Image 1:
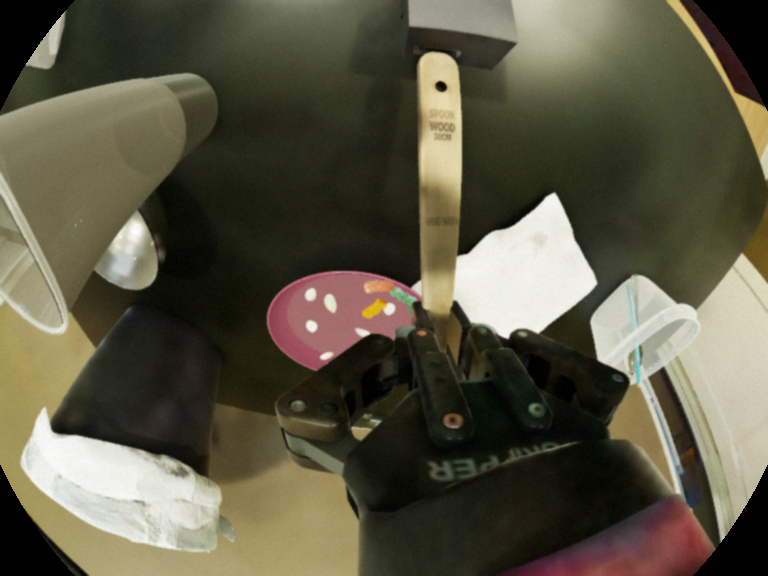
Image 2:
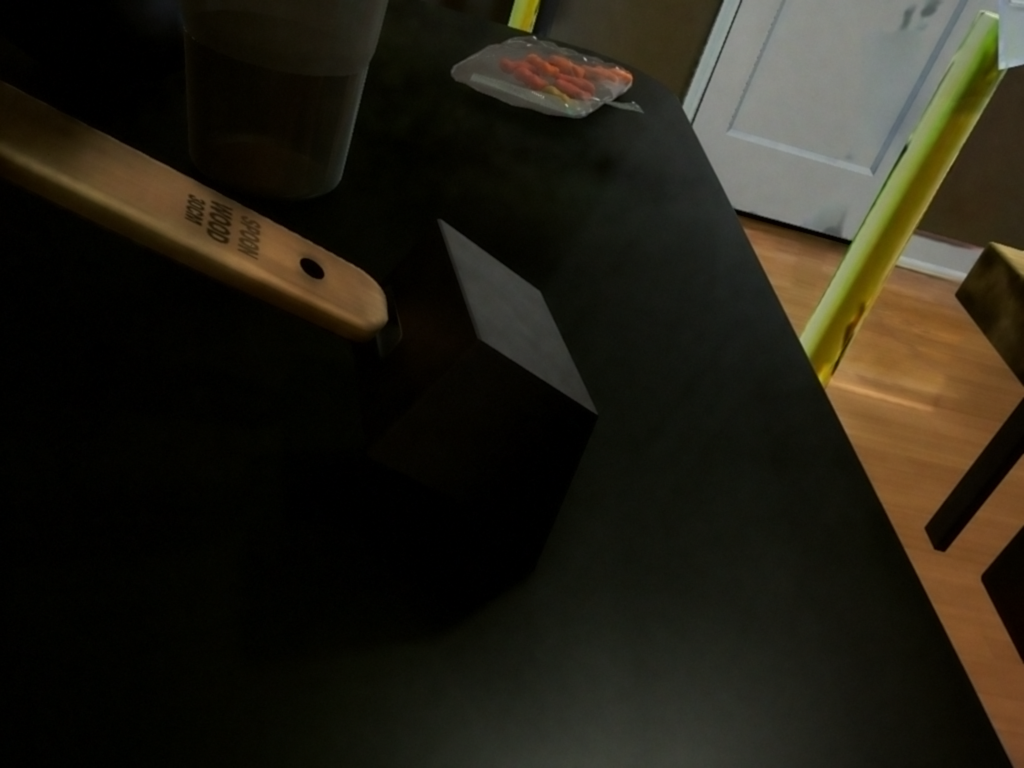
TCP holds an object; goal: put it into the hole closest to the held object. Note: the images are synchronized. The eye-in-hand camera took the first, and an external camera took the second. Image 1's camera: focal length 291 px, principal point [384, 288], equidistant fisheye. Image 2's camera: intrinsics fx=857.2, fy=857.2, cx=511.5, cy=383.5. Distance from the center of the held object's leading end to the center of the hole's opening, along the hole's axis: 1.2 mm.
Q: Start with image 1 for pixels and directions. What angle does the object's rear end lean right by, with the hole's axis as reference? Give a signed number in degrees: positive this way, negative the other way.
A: 1
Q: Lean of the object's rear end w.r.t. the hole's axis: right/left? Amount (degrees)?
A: 1° right
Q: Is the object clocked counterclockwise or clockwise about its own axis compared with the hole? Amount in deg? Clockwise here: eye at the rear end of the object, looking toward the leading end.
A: 8° clockwise
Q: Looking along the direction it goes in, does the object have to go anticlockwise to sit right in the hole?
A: Yes
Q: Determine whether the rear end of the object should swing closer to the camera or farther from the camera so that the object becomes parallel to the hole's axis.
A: Closer
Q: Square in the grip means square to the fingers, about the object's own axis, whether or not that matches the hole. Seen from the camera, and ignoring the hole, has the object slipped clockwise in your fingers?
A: Yes
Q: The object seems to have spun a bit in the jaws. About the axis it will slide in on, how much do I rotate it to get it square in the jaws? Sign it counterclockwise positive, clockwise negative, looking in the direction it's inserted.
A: 8°
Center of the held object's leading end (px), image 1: [436, 53]
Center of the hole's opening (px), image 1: [437, 52]
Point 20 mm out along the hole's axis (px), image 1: [438, 84]
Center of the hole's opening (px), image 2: [385, 321]
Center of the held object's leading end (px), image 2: [381, 318]
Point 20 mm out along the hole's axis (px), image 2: [313, 277]
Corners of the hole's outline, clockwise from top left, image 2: [390, 285], [401, 336], [380, 359], [370, 307]
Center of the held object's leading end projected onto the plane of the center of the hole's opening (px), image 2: [385, 320]
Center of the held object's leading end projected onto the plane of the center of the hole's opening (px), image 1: [436, 52]
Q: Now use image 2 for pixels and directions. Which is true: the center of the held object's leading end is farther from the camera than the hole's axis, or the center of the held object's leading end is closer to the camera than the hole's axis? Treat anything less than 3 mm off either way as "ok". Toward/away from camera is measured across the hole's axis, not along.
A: ok
